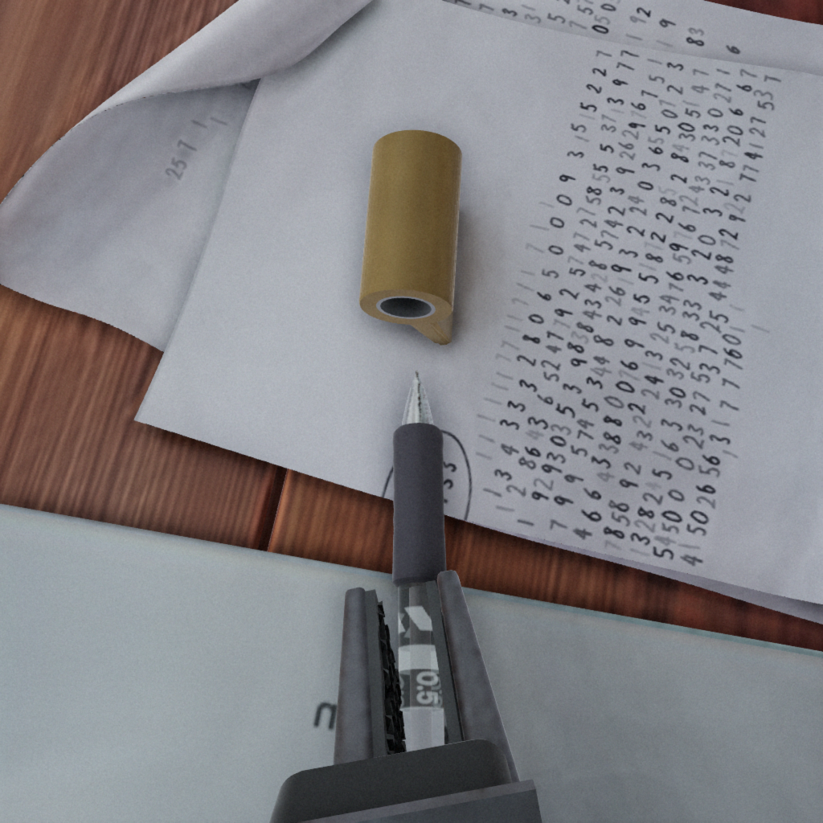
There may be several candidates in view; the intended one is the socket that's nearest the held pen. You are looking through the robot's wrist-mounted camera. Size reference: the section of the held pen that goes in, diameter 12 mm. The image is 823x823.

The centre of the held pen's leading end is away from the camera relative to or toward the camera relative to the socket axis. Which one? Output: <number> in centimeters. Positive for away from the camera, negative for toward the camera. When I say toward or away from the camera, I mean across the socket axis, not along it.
0.0
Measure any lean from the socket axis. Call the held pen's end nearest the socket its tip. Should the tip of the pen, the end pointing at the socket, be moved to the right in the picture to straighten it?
Yes
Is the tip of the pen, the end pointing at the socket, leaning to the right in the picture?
No
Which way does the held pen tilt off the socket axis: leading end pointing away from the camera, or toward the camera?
Away
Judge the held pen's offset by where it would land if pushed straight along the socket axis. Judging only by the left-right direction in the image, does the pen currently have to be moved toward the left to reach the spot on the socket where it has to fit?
Yes
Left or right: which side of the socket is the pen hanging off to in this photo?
right
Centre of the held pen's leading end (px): (417, 370)
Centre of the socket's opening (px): (405, 307)
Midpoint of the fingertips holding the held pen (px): (411, 630)
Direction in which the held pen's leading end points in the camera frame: [-0.01, -0.92, 0.40]
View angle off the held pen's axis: 64 degrees
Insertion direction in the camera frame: [0.07, -0.96, 0.27]
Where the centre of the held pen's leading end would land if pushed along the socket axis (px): (421, 308)
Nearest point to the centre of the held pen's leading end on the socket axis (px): (401, 369)
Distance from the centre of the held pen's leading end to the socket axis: 0.4 cm
